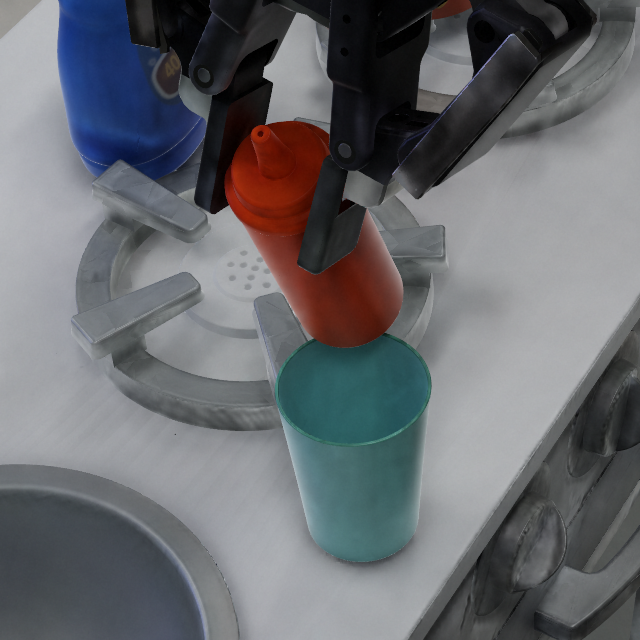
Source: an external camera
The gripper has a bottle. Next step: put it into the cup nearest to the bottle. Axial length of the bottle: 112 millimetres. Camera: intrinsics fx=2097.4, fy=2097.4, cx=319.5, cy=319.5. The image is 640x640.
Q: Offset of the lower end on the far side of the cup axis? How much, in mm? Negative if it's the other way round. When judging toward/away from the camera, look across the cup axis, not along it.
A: 29.6
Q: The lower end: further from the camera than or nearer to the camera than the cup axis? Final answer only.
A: further
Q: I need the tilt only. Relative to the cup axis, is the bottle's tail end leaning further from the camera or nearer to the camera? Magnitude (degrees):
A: nearer, 19°
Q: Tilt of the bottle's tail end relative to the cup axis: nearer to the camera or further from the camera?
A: nearer
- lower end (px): [350, 298]
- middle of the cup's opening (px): [353, 385]
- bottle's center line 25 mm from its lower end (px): [332, 265]
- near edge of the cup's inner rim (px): [357, 443]
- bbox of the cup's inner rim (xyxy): [279, 331, 427, 443]
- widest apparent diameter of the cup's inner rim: 148 px
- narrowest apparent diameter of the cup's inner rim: 111 px
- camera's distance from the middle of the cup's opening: 65.1 cm
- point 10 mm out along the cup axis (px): [351, 364]
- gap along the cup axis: 8.3 mm
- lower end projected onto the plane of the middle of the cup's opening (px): [351, 316]
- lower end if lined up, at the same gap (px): [351, 368]
